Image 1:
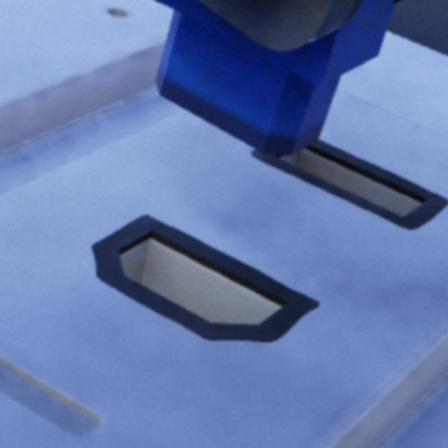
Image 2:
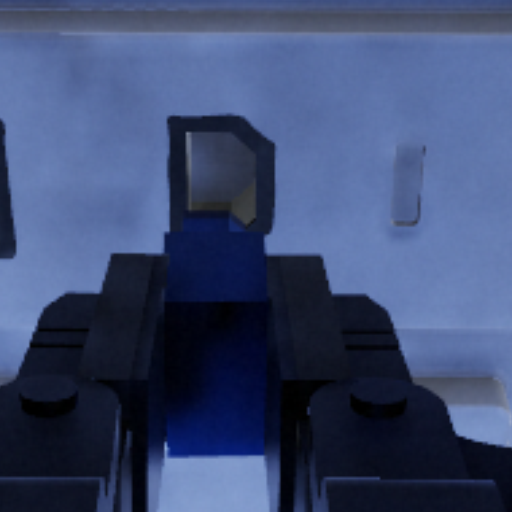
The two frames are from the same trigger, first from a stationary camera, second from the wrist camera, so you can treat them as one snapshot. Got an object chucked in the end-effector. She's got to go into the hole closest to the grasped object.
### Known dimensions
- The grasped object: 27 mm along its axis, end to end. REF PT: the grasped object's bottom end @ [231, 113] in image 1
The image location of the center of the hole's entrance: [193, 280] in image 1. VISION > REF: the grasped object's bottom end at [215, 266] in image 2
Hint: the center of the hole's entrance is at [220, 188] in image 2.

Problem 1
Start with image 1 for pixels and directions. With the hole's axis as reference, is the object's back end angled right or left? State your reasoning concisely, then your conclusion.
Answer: Leading end at [231, 113]
10 mm back along its center line: [257, 26]
If it were straight, that would be at [251, 22]
The difference has a component of 6.5 px right
At about 10.29 px/mm, that's 6.5 / 10.29 = 0.6 mm
Its back end leans asin(0.6 / 10) = 3° that way, so its leading end points left
=> right
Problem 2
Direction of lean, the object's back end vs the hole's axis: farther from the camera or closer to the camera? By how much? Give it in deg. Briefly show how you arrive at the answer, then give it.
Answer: Leading end at [231, 113]
10 mm back along its center line: [257, 26]
If it were straight, that would be at [251, 22]
The difference has a component of 2.0 px closer to the camera
At about 3.68 px/mm, that's 2.0 / 3.68 = 0.5 mm
Its back end leans asin(0.5 / 10) = 3° that way, so its leading end points farther from the camera
=> closer, 3°
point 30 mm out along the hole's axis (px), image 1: [250, 25]
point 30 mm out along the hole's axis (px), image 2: [216, 309]
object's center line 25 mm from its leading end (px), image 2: [215, 372]
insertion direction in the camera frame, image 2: [0.00, -0.47, 0.88]
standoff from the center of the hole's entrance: 20.2 mm
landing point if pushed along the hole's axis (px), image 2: [218, 189]
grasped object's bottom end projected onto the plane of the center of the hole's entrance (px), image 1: [194, 279]
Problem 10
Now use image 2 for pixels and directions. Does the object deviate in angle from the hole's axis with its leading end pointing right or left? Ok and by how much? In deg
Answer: left, 1°
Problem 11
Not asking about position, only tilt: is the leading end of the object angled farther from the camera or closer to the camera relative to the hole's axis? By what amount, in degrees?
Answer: farther, 5°
